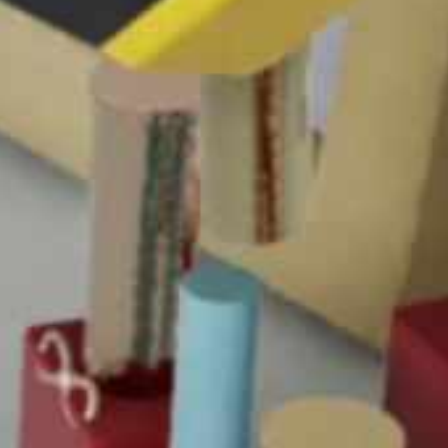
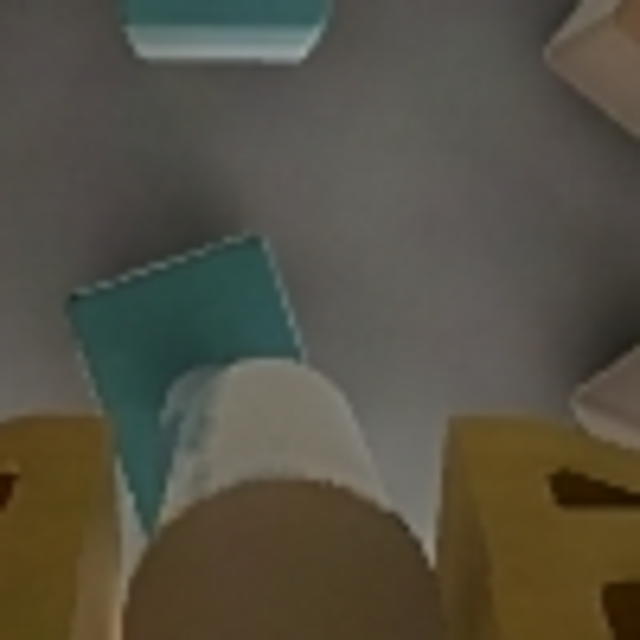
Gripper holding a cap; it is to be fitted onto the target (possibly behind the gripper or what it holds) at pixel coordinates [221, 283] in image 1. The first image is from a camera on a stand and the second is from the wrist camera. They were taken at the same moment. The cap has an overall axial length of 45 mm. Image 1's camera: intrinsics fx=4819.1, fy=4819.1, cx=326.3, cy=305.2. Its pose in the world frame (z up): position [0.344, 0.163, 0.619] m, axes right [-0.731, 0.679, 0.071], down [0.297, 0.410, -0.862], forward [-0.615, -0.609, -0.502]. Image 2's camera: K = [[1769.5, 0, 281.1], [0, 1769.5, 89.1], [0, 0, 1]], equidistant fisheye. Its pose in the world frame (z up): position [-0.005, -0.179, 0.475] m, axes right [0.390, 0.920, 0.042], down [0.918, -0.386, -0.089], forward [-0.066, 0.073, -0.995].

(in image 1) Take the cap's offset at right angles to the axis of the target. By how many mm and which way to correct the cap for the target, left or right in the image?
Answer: 3.5 mm left
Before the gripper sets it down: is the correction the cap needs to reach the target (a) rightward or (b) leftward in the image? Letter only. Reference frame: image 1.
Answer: b
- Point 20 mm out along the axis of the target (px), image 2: [214, 497]
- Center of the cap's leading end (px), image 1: [256, 217]
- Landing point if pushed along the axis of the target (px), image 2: [264, 430]
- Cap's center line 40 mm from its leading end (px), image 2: [281, 604]
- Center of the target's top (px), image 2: [213, 460]
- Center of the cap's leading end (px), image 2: [269, 445]
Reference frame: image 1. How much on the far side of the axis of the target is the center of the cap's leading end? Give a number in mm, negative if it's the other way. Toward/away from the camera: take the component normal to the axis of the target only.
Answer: -2.8
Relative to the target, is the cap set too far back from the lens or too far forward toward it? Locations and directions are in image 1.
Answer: Too far forward toward the lens, 2.8 mm.
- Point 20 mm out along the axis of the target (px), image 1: [231, 130]
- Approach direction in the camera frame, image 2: [-0.04, 0.09, 1.00]
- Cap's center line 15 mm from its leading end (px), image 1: [254, 101]
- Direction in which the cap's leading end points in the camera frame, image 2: [-0.02, 0.01, 1.00]
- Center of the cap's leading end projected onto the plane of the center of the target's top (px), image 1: [250, 297]
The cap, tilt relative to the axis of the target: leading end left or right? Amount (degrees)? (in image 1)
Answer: Right, 5°
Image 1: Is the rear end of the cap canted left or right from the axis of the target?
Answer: Left
